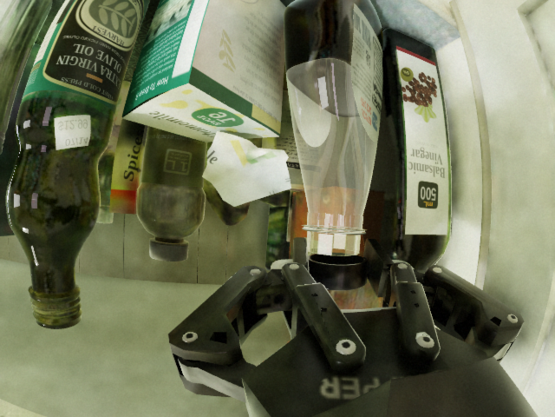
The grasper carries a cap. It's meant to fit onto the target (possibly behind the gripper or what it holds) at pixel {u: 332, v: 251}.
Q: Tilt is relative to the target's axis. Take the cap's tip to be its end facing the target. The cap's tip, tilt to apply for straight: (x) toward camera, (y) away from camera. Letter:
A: y
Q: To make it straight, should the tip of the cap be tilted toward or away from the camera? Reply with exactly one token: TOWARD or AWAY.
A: AWAY
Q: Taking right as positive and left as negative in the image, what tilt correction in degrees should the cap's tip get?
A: 3°
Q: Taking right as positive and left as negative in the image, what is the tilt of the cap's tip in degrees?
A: -3°
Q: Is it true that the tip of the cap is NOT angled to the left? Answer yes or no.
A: no
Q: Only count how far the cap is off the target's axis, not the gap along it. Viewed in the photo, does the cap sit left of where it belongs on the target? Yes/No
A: No
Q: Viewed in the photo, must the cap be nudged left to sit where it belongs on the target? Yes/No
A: Yes
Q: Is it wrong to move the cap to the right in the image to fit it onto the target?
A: Yes
